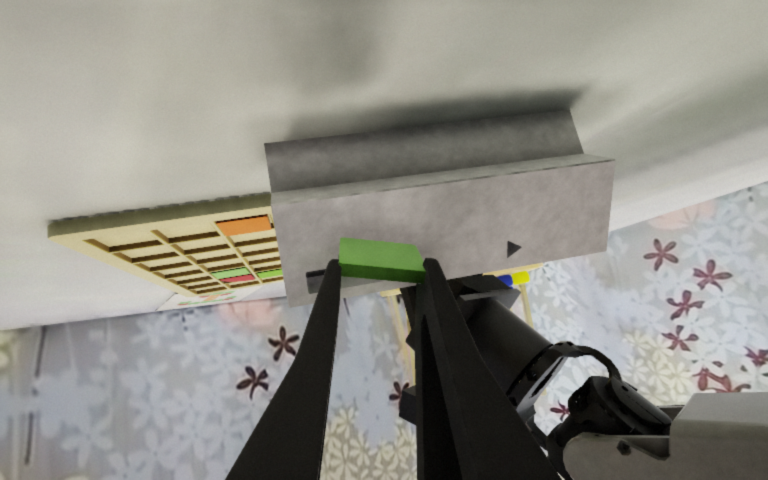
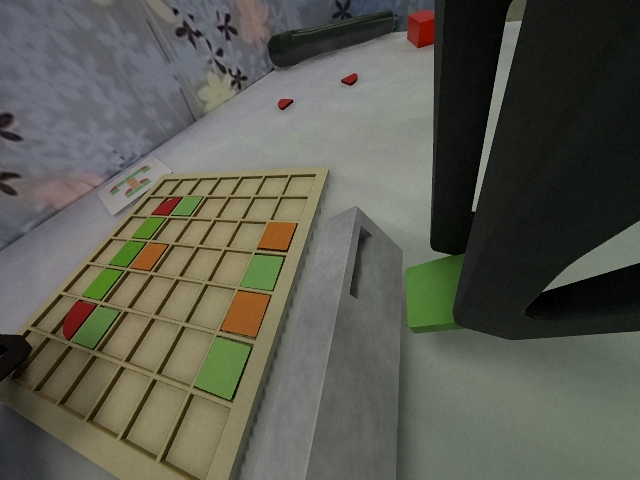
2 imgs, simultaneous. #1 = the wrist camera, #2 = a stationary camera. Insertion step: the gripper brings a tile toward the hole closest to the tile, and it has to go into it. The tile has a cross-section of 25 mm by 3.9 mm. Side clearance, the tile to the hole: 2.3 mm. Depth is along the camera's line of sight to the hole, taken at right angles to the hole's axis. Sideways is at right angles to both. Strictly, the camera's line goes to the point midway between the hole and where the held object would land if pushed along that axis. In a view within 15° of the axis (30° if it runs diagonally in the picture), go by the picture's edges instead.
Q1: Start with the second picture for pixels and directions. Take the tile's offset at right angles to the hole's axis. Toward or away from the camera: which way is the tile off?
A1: Away from the camera

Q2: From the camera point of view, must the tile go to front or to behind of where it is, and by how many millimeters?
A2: To front, 7 mm

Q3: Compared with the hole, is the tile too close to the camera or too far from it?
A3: Too far

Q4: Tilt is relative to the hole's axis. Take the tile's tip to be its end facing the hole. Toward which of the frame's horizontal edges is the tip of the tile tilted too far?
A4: Toward the bottom edge

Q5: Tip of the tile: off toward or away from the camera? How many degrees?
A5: Toward, 6.1°

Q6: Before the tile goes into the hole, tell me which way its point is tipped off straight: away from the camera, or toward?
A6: Toward

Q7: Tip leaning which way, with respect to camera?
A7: Toward the camera.

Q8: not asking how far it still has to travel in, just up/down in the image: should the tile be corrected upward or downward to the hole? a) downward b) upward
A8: b

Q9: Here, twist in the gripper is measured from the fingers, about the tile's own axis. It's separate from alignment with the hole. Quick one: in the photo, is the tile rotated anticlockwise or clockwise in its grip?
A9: It's rotated clockwise in its grip.

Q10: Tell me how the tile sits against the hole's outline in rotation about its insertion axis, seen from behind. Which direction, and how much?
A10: Clockwise, 12.4 degrees

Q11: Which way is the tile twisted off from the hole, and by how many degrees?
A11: Clockwise, 12.4°

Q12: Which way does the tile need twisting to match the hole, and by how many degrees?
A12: Counterclockwise, 12.4°
